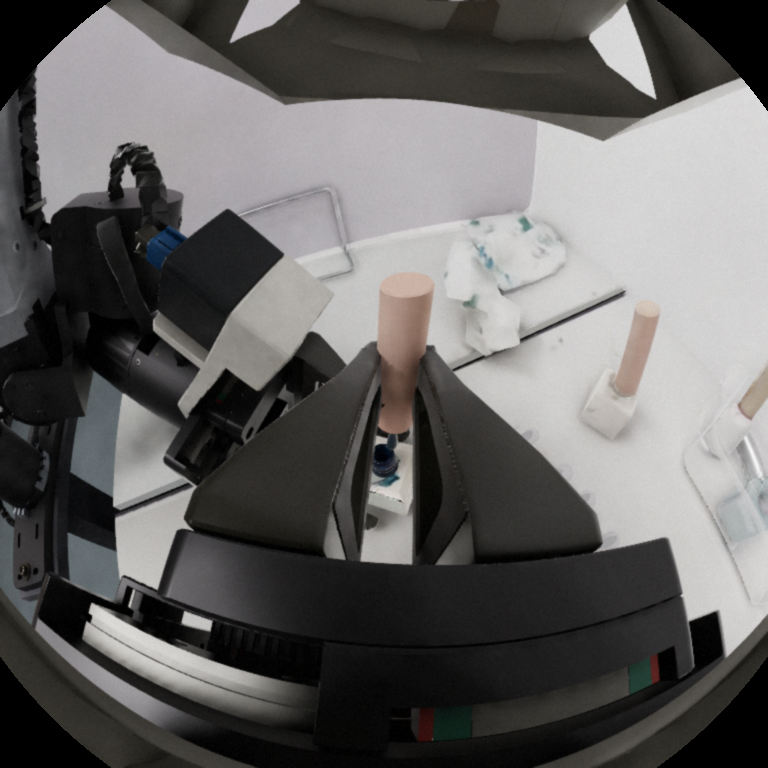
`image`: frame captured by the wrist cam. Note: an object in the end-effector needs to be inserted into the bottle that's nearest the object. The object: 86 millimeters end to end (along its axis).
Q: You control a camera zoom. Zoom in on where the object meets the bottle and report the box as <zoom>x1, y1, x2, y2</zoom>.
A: <zoom>330, 400, 430, 500</zoom>
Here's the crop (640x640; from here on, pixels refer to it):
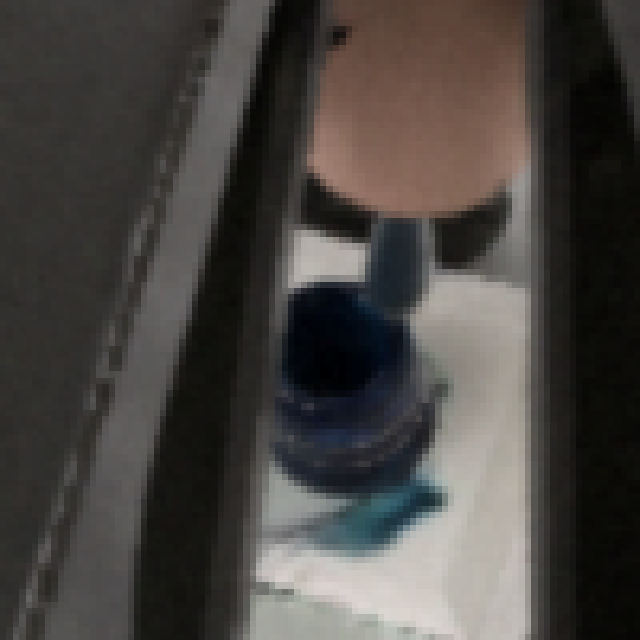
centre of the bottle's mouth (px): [331, 345]
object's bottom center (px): [394, 298]
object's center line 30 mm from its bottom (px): [418, 60]
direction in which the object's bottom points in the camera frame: [-0.03, 0.62, 0.79]
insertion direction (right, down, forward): [0.11, 0.60, 0.79]
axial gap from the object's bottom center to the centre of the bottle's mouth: 2 mm
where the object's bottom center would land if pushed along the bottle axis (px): [396, 308]
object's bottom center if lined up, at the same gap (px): [328, 336]

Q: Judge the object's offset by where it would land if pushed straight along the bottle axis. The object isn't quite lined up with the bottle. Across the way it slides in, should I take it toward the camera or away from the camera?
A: toward

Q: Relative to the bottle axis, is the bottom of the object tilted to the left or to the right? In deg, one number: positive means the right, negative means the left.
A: -8

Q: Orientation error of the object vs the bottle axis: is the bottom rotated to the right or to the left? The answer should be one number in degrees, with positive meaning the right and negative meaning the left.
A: -8
